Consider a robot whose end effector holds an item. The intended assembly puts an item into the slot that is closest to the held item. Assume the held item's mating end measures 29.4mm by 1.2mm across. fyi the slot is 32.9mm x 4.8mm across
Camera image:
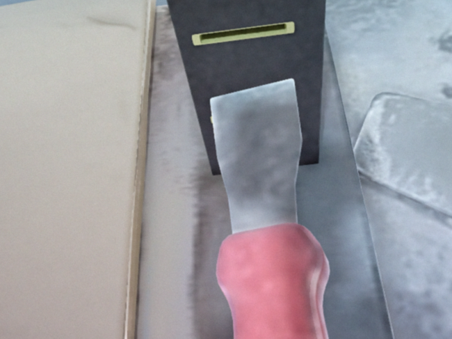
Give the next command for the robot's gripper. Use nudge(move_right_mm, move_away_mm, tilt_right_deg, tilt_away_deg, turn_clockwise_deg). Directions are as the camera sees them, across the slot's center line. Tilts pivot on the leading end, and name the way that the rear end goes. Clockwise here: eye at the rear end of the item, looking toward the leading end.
nudge(-0.6, 2.9, 0, 2, 11)

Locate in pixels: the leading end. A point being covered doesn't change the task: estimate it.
[251, 88]

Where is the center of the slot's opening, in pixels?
[243, 33]

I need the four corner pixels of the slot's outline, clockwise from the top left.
[199, 34], [286, 23], [286, 32], [201, 43]

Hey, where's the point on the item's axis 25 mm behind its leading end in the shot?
[258, 147]

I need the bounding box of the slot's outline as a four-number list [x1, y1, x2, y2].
[199, 23, 286, 43]

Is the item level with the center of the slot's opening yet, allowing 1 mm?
No

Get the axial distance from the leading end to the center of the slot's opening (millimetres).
30.2

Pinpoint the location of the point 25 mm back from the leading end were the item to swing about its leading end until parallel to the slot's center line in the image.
[258, 148]

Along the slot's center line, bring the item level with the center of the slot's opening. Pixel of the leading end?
[244, 27]

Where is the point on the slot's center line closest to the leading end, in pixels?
[249, 94]
